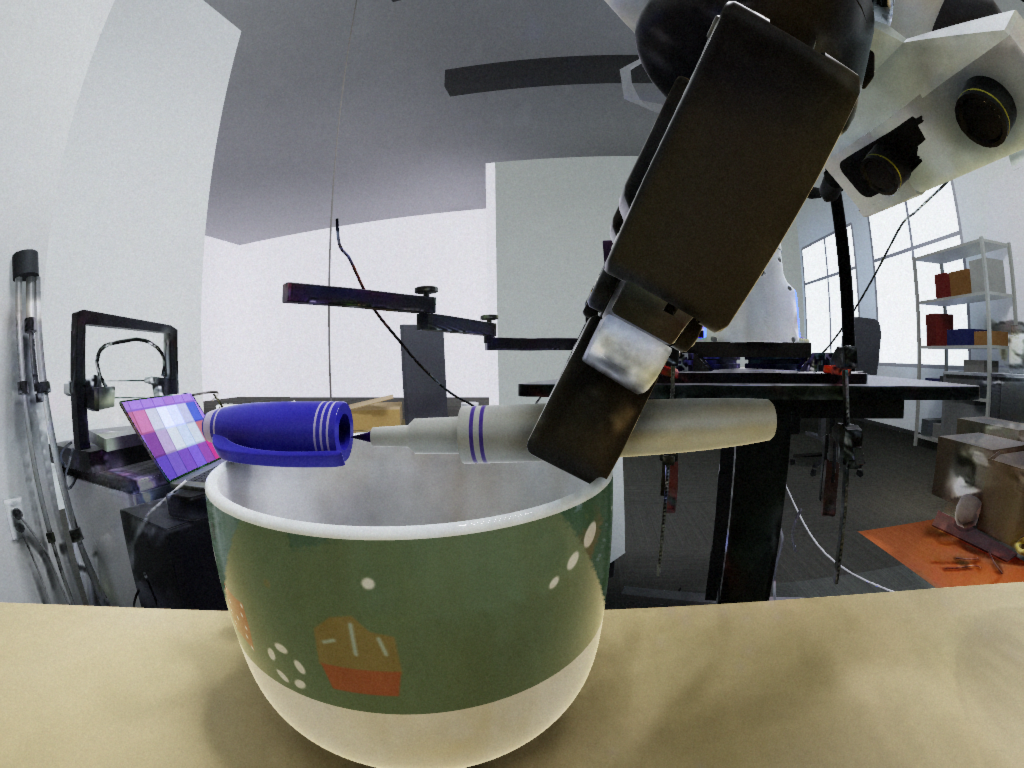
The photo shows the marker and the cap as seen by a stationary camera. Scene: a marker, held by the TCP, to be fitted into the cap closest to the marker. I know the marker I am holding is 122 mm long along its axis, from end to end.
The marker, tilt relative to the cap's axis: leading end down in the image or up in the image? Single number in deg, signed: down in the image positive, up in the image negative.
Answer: +2

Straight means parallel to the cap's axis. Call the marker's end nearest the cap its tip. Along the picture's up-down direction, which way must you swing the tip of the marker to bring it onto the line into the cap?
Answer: Upward

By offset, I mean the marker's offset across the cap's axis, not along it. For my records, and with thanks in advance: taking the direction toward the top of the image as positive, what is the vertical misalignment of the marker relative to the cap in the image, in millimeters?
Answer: -1 mm

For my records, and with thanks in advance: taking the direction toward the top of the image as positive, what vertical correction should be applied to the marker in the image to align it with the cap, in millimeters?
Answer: +1 mm

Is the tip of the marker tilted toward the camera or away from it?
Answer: away
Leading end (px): [349, 437]
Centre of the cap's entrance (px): [344, 432]
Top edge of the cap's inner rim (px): [345, 413]
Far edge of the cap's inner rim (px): [350, 432]
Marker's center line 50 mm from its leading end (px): [517, 433]
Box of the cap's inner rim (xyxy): [338, 413, 350, 450]
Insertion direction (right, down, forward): [-1.00, -0.01, -0.03]
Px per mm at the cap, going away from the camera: 1.1
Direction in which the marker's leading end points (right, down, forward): [-0.99, 0.05, 0.11]
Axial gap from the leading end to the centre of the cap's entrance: 2 mm
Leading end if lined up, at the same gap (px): [350, 432]
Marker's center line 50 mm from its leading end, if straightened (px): [518, 439]
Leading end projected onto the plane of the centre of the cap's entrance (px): [344, 436]
